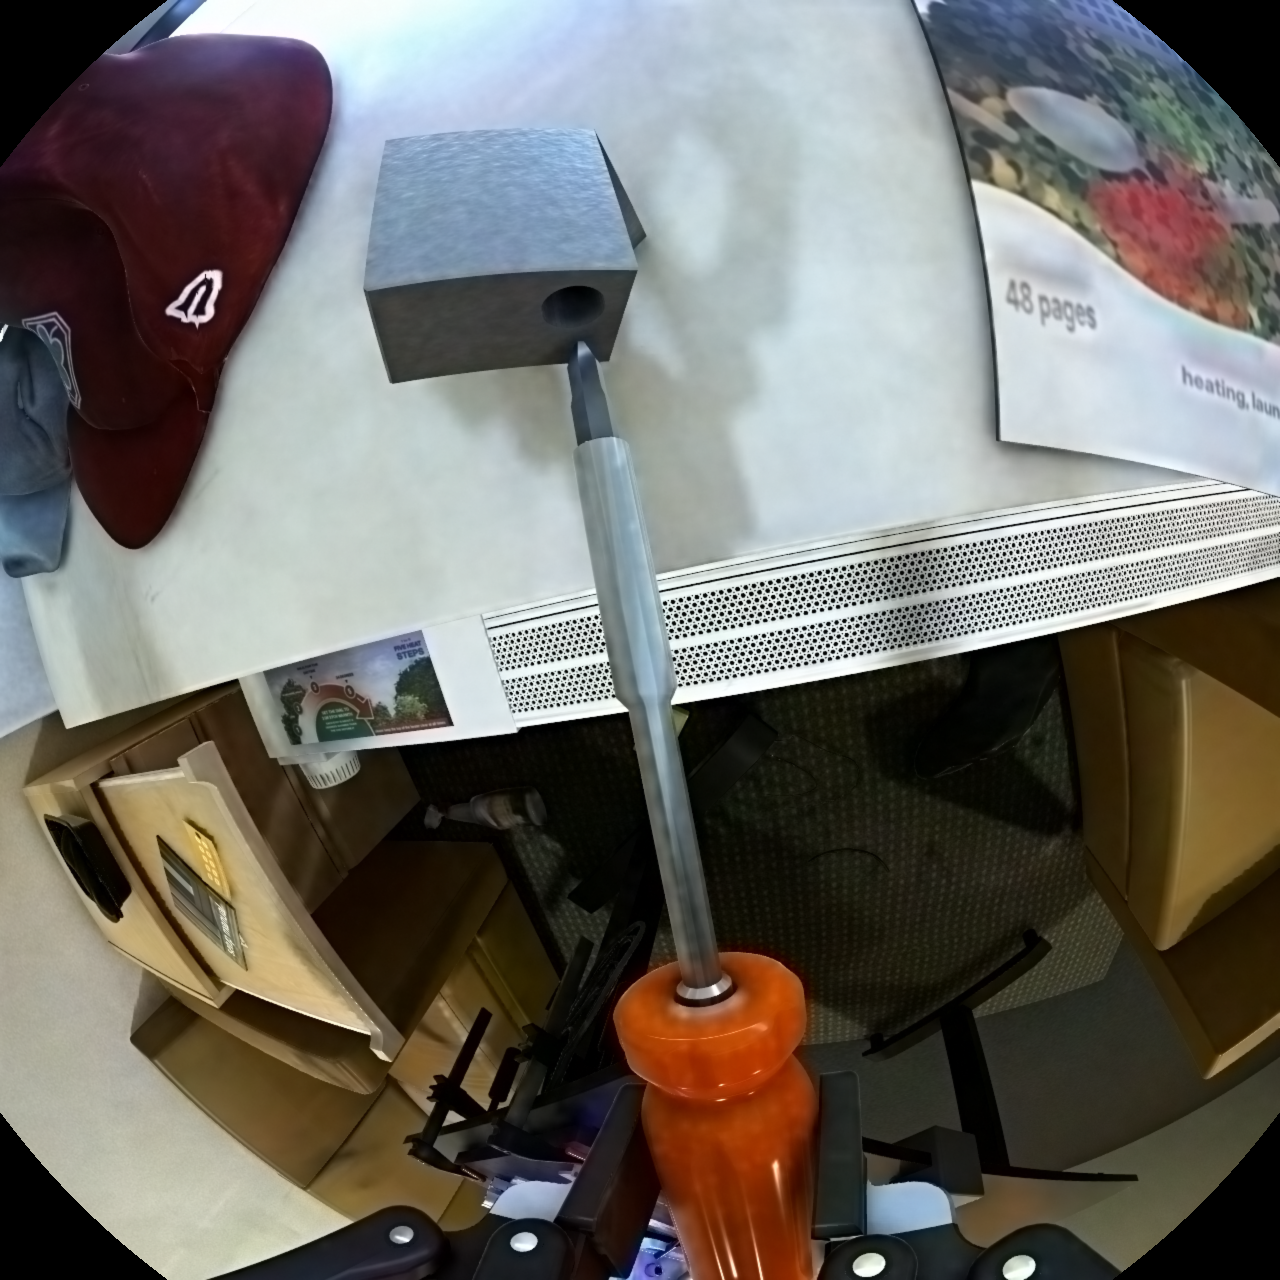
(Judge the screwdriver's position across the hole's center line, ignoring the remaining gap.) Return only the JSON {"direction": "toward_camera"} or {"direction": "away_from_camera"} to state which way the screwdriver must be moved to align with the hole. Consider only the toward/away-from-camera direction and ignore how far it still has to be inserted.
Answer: {"direction": "toward_camera"}
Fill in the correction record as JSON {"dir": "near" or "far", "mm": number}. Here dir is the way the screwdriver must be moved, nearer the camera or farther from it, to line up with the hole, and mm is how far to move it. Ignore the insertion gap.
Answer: {"dir": "near", "mm": 8.5}
